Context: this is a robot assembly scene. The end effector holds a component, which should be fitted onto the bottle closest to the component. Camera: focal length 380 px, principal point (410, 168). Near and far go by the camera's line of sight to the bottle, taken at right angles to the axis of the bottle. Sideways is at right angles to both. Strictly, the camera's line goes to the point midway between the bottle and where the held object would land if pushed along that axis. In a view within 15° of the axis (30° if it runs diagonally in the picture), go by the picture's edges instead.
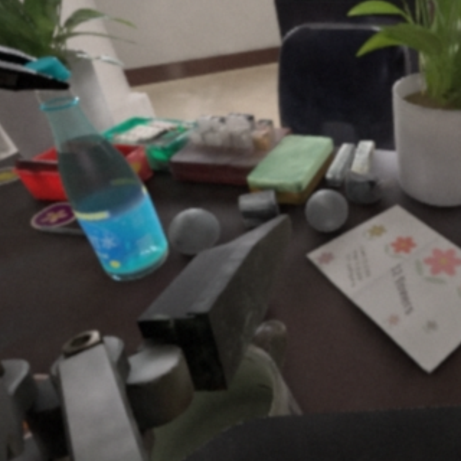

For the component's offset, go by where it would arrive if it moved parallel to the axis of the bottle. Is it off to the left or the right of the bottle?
right
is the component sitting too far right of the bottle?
yes
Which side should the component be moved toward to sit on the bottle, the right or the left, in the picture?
left
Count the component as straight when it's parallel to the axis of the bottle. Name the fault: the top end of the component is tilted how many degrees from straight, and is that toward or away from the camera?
4.4 degrees toward the camera
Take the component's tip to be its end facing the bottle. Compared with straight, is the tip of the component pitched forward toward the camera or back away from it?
The tip is pitched back away from the camera.
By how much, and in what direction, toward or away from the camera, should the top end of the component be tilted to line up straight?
4.4° away from the camera
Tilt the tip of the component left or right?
Left
